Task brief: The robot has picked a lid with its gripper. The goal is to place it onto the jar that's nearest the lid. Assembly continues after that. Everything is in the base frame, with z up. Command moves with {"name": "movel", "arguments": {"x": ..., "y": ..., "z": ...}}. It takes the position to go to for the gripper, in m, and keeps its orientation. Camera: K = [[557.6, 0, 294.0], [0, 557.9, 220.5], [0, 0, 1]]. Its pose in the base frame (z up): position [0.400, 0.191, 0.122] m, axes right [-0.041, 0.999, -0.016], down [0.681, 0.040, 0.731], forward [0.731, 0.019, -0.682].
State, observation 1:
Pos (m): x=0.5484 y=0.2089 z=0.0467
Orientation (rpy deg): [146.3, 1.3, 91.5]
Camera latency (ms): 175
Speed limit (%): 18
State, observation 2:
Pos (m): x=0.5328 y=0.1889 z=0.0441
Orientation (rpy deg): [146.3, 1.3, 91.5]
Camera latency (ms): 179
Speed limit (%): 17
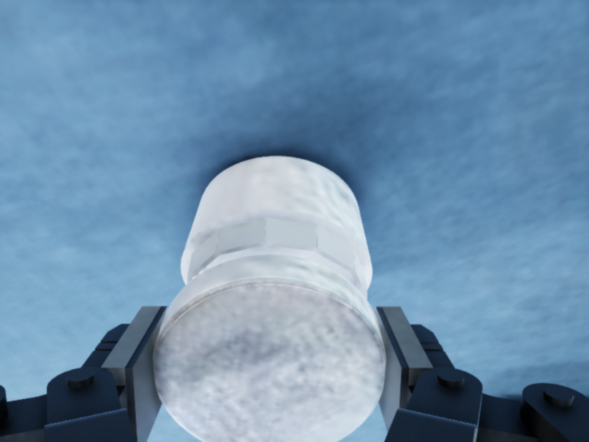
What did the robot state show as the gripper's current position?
x=0.5328 y=0.1889 z=0.0441
